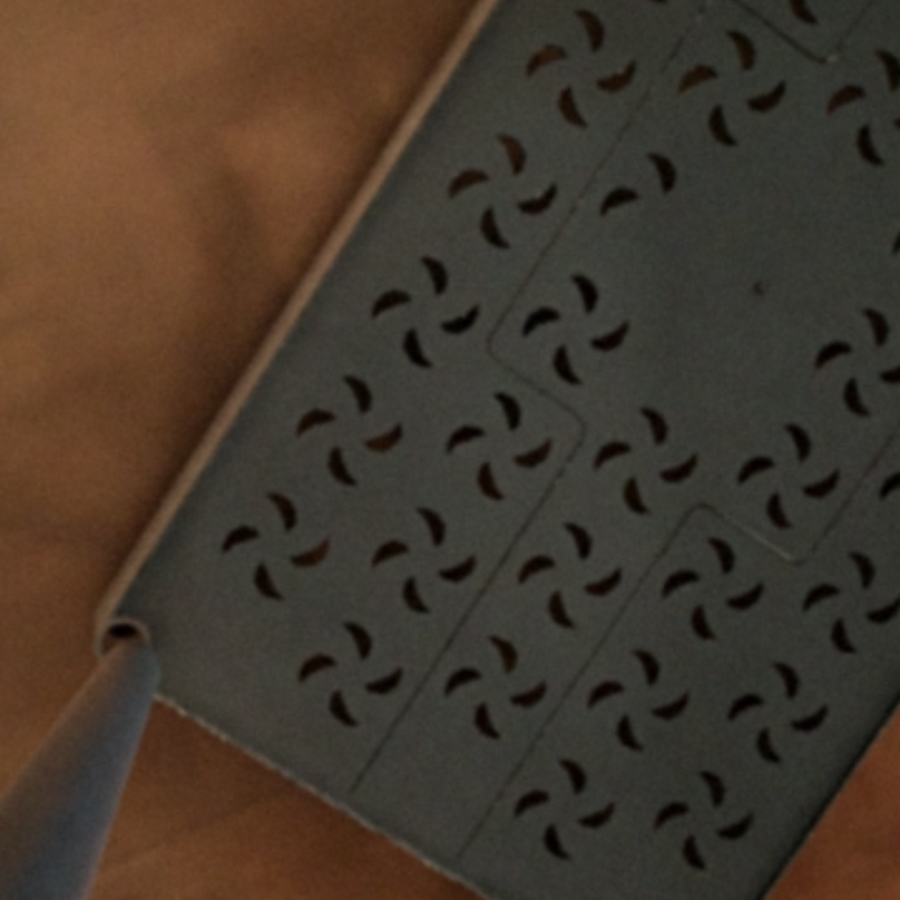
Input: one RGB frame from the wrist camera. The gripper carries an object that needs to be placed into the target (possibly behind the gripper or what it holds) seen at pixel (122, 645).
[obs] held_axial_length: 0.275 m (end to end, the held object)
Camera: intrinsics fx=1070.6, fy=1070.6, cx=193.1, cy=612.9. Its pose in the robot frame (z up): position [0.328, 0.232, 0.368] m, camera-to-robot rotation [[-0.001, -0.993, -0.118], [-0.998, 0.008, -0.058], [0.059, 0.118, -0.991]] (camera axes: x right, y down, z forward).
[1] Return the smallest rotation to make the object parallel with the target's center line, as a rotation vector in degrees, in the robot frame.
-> [4, -1, 0]

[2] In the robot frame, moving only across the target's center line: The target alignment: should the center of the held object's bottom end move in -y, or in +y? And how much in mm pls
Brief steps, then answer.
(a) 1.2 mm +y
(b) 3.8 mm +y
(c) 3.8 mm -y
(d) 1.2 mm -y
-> Move right ≈ -3.8 mm, along [0.00, -1.00, 0.00]
Move down in the image ≈ -3.9 mm, along [-1.00, 0.00, 0.00]
y: -3.8 × -1.0 + -3.9 × 0.0 = 3.8 mm
Final answer: b

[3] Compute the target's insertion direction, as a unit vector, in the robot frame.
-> [0.00, 0.00, -1.00]

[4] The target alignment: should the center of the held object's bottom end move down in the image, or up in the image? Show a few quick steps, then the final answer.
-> Leading end at (135, 662), target at (122, 645)
Gap along the axis ≈ 8.0 mm
Pushed straight in, it lands at (135, 658)
Its miss has a component of 13.2 px down in the image
Scale that way ≈ 3.39 px/mm
Offset = 13.2 / 3.39 = 3.9 mm
Final answer: Up

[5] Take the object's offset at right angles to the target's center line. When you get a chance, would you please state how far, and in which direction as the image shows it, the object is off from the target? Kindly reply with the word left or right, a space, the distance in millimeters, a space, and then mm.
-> right 3.8 mm

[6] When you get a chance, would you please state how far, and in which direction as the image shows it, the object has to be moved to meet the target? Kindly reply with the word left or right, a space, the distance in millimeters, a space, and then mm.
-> left 3.8 mm

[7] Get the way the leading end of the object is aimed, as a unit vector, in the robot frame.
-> [-0.02, -0.08, -1.00]

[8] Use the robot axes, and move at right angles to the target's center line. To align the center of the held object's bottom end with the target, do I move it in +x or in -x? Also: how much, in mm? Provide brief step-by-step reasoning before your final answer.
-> Move right ≈ -3.8 mm, along [0.00, -1.00, 0.00]
Move down in the image ≈ -3.9 mm, along [-1.00, 0.00, 0.00]
x: -3.8 × 0.0 + -3.9 × -1.0 = 3.9 mm
Final answer: +x, 3.9 mm

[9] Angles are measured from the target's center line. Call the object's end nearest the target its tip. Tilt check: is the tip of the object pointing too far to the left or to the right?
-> right

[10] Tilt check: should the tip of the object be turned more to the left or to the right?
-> left

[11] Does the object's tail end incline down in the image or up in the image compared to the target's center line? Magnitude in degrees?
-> Up, 1 degree

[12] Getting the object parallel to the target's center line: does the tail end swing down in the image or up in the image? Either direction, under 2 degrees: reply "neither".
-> neither

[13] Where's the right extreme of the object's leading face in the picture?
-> (157, 662)

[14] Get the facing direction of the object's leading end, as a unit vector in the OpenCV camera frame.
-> [0.02, -0.09, 1.00]

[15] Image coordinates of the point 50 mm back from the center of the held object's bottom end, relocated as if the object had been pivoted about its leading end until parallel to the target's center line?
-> (136, 697)

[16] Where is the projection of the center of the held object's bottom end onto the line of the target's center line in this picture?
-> (122, 649)
